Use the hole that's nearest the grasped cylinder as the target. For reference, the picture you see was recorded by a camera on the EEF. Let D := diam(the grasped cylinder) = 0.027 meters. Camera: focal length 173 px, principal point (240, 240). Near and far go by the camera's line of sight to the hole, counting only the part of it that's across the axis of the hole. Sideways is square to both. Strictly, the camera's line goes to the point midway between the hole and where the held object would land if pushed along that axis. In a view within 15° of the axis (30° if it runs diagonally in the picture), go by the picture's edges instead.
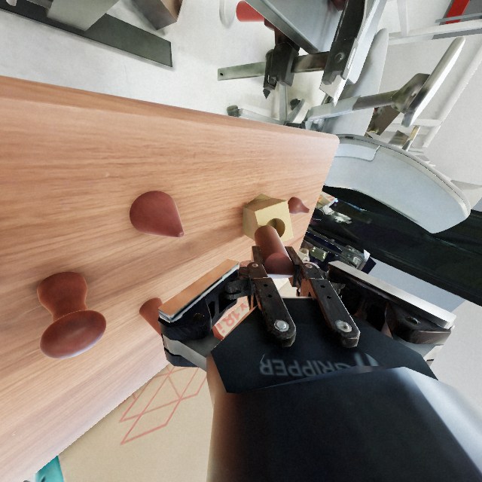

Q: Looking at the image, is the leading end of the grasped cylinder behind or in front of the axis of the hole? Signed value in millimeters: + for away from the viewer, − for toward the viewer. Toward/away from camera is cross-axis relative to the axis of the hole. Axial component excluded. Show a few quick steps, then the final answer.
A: Leading end at (265, 235), hole at (275, 229)
Gap along the axis ≈ 7.0 mm
Pushed straight in, it lands at (263, 234)
Its miss has a component of 7.2 px toward the viewer
Scale that way ≈ 0.72 px/mm
Offset = 7.2 / 0.72 = 10.0 mm
Final answer: -10.0
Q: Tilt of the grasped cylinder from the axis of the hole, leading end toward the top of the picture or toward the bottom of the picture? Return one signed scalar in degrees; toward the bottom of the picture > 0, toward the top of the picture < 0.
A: -14
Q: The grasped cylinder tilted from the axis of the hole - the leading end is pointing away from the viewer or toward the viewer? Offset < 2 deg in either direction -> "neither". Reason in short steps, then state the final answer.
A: Leading end at (265, 235)
50 mm back along its center line: (272, 257)
If it were straight, that would be at (287, 251)
The difference has a component of 7.2 px toward the viewer
At about 0.91 px/mm, that's 7.2 / 0.91 = 7.9 mm
Its back end leans asin(7.9 / 50) = 9° that way, so its leading end points away from the viewer
Final answer: away
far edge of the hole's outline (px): (283, 234)
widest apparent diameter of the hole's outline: 23 px
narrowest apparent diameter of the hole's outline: 20 px
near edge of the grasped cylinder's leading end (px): (256, 229)
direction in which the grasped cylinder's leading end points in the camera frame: [0.00, -0.43, 0.90]
